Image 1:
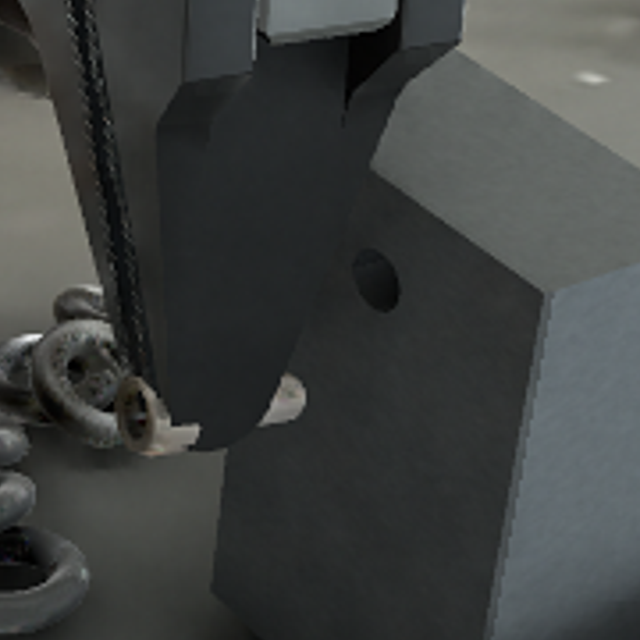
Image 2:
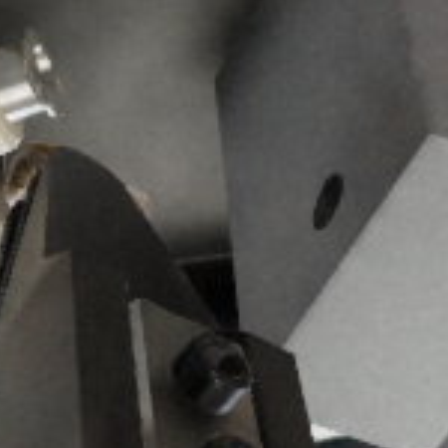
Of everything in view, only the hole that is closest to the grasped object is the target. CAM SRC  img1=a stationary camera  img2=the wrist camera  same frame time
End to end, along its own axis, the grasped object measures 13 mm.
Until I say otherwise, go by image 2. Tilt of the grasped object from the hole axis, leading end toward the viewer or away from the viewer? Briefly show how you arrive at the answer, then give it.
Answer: Leading end at (143, 216)
10 mm back along its center line: (52, 184)
If it were straight, that would be at (45, 182)
The difference has a component of 4.7 px toward the viewer
At about 2.62 px/mm, that's 4.7 / 2.62 = 1.8 mm
Its tail end leans asin(1.8 / 10) = 10° that way, so its leading end points away from the viewer
Final answer: away
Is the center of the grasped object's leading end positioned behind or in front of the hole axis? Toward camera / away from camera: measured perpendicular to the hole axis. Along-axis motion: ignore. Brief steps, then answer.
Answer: Image 2: leading end at (143, 216), hole at (327, 201)
Image 1: leading end at (295, 394), hole at (376, 280)
Let g be the gap along the axis, d the offset away from image 2's camera, and s the offset downward in image 2
s ≈ 7.1 mm
In image 2 it looks 15.8 mm out along the axis: 0.92 g + 0.38 d - 0.01 s = 15.8
In image 1 it looks 6.2 mm across the axis (down is positive): 1.0 d + 0.06 s = 6.2
Solving: g = 14.9 mm, d = 5.8 mm
Final answer: behind
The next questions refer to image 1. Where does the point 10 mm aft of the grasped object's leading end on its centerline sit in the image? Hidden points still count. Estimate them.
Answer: (176, 408)
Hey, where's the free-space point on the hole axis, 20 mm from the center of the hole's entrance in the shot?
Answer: (165, 346)
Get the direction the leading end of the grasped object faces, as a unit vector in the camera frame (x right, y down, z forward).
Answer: [0.77, -0.05, 0.63]
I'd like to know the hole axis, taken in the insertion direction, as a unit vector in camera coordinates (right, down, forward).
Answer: [0.73, -0.23, 0.64]
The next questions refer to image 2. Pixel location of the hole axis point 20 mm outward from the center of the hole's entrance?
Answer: (133, 131)
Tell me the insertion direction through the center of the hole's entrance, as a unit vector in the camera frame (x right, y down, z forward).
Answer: [0.91, 0.35, 0.23]
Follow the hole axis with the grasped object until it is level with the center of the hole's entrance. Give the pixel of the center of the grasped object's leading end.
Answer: (282, 264)
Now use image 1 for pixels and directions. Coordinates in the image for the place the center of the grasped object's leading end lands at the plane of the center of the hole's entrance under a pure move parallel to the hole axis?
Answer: (449, 342)
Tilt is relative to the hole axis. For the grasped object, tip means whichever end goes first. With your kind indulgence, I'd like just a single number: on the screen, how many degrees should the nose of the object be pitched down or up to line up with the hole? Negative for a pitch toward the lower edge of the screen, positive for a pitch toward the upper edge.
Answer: +10°
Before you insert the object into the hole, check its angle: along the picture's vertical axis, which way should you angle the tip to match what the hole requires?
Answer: Up
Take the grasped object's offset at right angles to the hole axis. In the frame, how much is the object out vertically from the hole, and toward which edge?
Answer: 6.3 mm, toward the bottom edge
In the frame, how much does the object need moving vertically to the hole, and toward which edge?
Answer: 6.3 mm, toward the top edge
